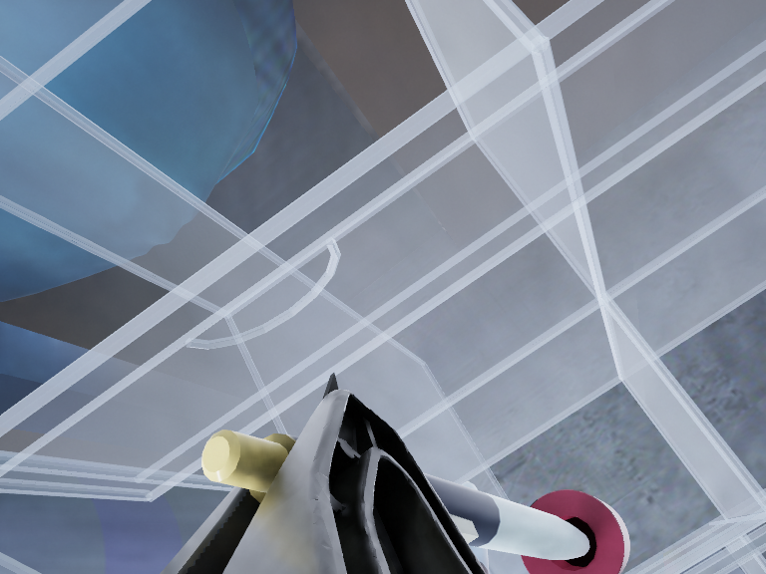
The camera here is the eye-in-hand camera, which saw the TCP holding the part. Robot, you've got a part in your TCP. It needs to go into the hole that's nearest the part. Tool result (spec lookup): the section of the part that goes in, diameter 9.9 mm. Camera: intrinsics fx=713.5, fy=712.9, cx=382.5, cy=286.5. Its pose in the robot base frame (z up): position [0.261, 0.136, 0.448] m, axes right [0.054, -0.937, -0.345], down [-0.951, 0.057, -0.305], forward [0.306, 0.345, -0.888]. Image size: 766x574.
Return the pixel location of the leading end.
(585, 545)
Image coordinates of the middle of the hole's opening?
(569, 542)
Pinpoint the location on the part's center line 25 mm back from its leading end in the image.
(555, 538)
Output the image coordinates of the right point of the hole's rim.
(596, 543)
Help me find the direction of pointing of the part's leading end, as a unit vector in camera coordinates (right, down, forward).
[0.52, 0.36, 0.78]
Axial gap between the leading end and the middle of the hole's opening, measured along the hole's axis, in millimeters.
Unclear from nearly end-on: roughly 0 to 7 mm. A side view would help.
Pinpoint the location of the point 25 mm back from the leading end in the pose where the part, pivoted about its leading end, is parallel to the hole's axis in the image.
(575, 547)
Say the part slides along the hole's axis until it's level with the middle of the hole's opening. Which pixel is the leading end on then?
(585, 545)
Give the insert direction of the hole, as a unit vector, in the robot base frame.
[0.00, 0.00, -1.00]
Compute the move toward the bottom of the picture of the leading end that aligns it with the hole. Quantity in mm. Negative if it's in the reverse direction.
-0.8
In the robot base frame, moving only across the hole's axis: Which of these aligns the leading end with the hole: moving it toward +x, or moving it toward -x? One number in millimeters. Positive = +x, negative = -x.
0.5
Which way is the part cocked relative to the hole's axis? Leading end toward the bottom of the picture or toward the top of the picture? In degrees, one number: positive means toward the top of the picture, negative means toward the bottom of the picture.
-5
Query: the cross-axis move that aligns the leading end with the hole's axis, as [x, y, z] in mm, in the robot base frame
[0.5, 4.2, 0.0]
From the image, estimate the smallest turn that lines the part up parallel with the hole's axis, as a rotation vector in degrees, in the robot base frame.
[11, -4, 0]
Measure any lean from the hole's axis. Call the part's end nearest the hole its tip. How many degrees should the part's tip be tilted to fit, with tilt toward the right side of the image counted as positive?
-11°
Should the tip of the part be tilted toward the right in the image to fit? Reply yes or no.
no
